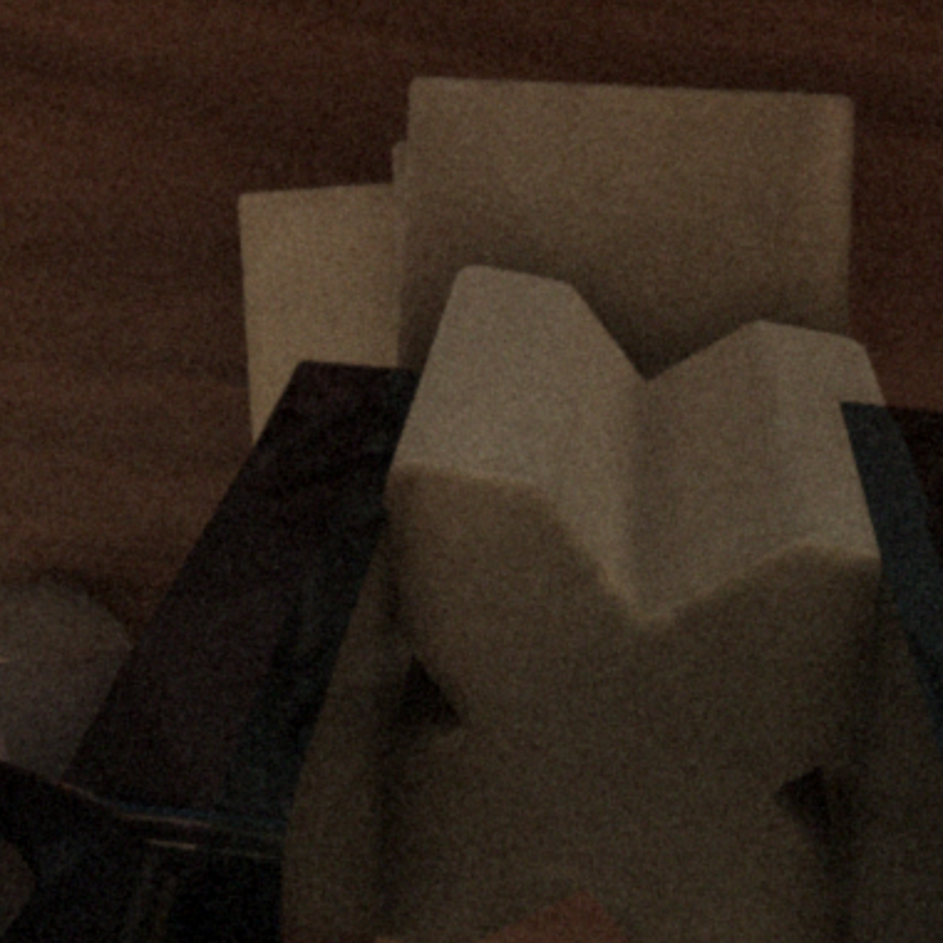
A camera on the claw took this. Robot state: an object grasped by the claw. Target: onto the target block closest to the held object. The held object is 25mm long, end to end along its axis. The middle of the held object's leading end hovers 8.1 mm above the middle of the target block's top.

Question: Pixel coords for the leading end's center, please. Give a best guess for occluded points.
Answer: (622, 485)
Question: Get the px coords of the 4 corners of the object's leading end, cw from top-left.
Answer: (459, 259), (870, 339), (779, 702), (397, 619)
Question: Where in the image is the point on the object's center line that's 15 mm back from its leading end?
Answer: (619, 629)
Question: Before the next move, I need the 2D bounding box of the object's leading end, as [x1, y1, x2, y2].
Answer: [397, 259, 870, 702]
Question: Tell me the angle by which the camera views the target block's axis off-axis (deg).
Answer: 5°
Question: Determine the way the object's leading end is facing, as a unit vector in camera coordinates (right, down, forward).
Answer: [0.13, -0.24, 0.96]
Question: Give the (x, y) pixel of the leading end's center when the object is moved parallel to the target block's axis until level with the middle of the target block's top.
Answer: (616, 462)
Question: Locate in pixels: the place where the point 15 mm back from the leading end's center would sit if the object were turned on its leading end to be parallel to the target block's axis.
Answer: (639, 543)
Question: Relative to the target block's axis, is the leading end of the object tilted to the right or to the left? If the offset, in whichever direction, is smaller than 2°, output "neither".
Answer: right
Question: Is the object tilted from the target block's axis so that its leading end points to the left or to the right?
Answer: right
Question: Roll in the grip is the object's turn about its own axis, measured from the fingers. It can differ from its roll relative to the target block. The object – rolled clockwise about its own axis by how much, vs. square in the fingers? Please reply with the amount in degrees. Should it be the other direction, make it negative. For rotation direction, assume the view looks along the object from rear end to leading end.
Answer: 7
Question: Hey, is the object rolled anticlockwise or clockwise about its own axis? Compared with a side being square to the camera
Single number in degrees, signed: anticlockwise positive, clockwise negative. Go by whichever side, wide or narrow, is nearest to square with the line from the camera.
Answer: -9
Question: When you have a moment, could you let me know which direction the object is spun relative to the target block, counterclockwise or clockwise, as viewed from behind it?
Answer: Clockwise
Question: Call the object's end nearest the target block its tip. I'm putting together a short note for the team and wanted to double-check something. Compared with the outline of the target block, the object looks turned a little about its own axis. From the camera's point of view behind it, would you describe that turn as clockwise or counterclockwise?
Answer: Clockwise
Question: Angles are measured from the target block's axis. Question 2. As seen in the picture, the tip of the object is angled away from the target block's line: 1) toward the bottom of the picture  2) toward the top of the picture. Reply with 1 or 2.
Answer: 2
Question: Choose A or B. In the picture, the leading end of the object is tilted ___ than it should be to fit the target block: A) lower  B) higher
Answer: B
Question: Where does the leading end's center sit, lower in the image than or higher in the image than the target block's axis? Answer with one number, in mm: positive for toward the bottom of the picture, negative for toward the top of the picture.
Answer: 10.0
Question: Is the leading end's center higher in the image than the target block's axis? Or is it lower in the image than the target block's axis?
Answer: lower
